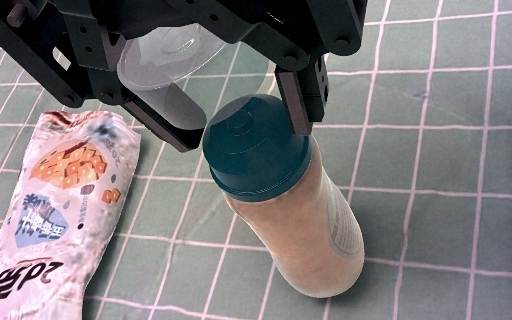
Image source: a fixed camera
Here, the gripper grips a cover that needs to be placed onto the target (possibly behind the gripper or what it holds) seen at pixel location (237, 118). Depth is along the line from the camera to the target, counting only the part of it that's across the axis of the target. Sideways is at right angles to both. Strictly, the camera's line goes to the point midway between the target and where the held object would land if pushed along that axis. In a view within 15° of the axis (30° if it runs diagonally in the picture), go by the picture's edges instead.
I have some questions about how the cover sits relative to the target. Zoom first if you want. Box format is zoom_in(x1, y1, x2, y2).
zoom_in(120, 0, 300, 180)
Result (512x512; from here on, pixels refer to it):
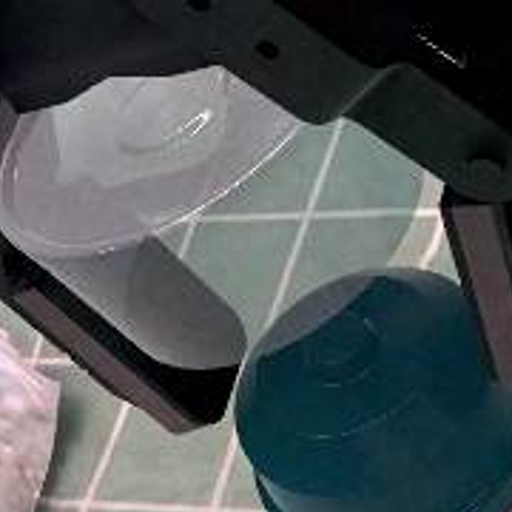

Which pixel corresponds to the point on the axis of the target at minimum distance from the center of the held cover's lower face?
(268, 233)

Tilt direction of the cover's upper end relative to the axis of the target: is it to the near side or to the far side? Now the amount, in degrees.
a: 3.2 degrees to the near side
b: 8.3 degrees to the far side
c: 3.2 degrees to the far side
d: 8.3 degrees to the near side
b

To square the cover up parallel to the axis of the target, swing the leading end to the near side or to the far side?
far side

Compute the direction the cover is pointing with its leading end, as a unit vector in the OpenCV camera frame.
[0.46, 0.58, 0.68]

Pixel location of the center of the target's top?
(335, 337)

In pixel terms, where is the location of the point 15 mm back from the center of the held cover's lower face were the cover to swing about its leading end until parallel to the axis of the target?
(223, 160)

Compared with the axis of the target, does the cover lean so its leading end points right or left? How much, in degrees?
3.8 degrees right

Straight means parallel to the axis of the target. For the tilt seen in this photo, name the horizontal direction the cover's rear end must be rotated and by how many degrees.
Right, 3.8°

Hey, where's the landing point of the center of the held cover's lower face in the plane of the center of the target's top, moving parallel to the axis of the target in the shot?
(335, 335)

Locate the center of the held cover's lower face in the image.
(269, 231)

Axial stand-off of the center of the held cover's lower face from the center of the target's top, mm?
25 mm

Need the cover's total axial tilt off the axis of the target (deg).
9.2
